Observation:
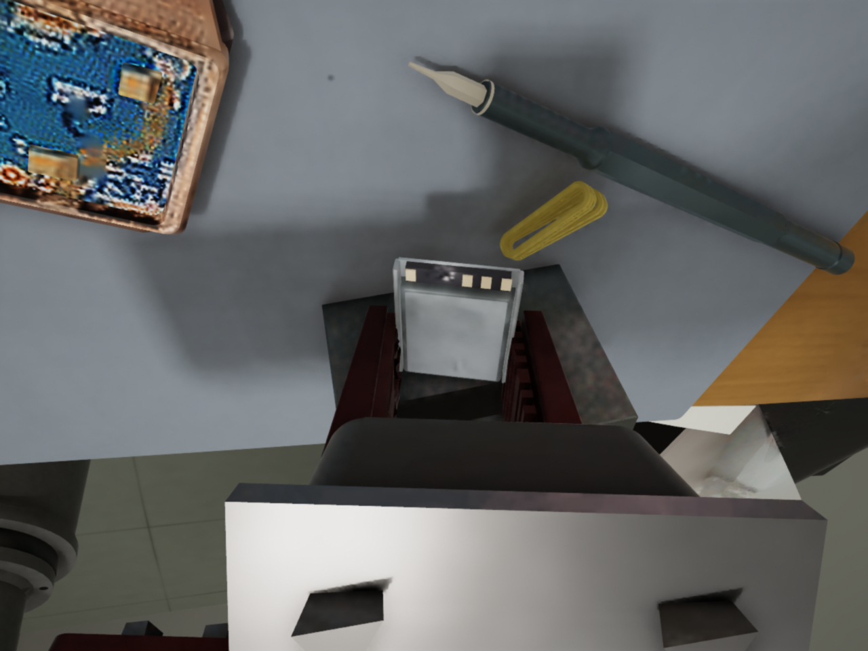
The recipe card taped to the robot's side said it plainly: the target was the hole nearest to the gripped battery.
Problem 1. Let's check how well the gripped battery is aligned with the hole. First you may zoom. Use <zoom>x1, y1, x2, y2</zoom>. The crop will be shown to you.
<zoom>280, 240, 570, 530</zoom>
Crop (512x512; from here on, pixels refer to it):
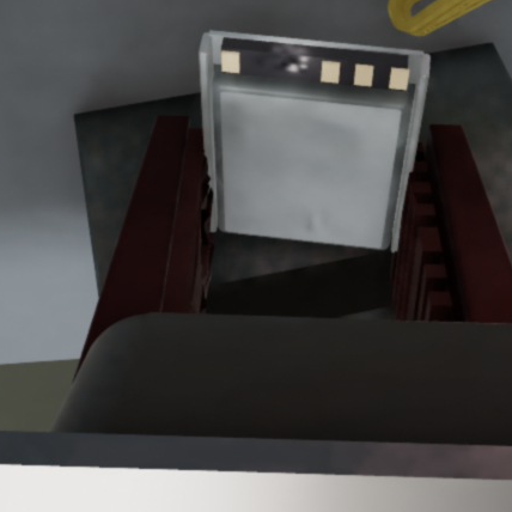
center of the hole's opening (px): [303, 294]
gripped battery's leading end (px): [303, 235]
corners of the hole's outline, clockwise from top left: [190, 289], [398, 248], [417, 300], [201, 344]
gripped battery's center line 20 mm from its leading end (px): [310, 125]
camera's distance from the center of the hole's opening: 13.7 cm
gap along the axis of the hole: 7.5 mm
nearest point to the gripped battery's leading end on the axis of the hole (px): [303, 260]
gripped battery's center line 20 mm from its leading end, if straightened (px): [304, 126]
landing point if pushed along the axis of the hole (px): [303, 270]

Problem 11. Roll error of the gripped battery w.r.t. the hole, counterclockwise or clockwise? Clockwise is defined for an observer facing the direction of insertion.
clockwise

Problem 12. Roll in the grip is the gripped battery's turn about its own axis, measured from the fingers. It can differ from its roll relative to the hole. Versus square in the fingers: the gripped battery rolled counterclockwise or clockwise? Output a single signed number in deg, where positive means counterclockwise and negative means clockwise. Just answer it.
-6

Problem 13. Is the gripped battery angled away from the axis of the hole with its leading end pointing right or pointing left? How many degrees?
2° left

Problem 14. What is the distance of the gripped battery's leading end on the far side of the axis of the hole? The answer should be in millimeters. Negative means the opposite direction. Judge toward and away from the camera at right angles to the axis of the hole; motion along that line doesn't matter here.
+3.8
